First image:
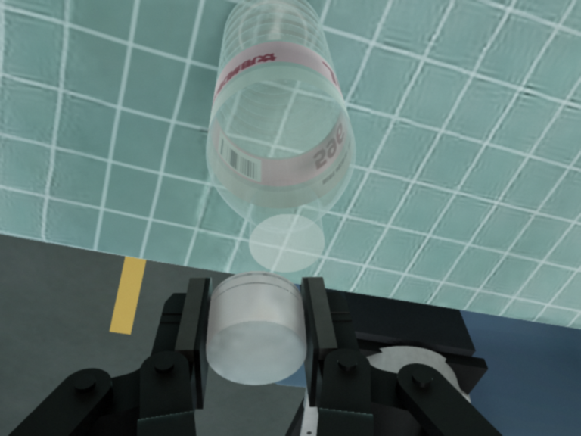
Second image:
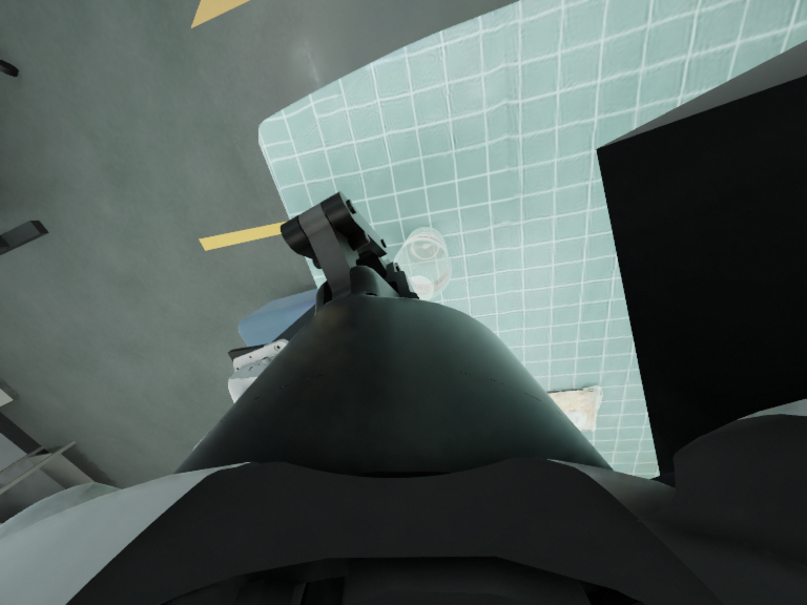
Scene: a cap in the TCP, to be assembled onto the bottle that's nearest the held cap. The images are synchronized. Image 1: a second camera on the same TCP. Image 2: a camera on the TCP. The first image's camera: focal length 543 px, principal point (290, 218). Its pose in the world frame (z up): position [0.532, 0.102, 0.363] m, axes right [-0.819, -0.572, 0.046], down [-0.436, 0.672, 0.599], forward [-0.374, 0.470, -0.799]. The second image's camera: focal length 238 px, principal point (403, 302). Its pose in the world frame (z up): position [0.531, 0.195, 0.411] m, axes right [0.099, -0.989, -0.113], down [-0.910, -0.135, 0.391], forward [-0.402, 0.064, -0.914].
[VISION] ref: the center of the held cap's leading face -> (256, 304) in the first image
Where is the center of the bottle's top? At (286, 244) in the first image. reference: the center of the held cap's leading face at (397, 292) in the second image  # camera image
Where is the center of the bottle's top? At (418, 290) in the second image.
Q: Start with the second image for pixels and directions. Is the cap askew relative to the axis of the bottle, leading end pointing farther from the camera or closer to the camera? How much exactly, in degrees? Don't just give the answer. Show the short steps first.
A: Leading end at (397, 292)
10 mm back along its center line: (396, 297)
If it were straight, that would be at (396, 297)
The difference has a component of 0.1 px farther from the camera
At about 1.22 px/mm, that's 0.1 / 1.22 = 0.1 mm
Its back end leans asin(0.1 / 10) = 1° that way, so its leading end points closer to the camera
=> 1 degree closer
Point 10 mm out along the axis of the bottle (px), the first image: (288, 263)
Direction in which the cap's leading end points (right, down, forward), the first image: [-0.05, -0.60, 0.80]
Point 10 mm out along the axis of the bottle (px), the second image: (417, 294)
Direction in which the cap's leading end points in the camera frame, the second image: [0.12, -0.39, 0.91]
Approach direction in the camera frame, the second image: [0.11, -0.39, 0.91]
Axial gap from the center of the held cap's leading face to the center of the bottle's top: 16.7 mm
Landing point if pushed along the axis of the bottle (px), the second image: (400, 285)
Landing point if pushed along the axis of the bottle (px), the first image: (256, 270)
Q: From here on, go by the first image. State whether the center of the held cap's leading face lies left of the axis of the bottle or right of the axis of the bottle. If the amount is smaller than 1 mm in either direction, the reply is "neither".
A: Left
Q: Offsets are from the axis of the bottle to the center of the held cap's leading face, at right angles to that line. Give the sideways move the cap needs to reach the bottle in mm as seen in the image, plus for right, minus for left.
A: +10.8 mm
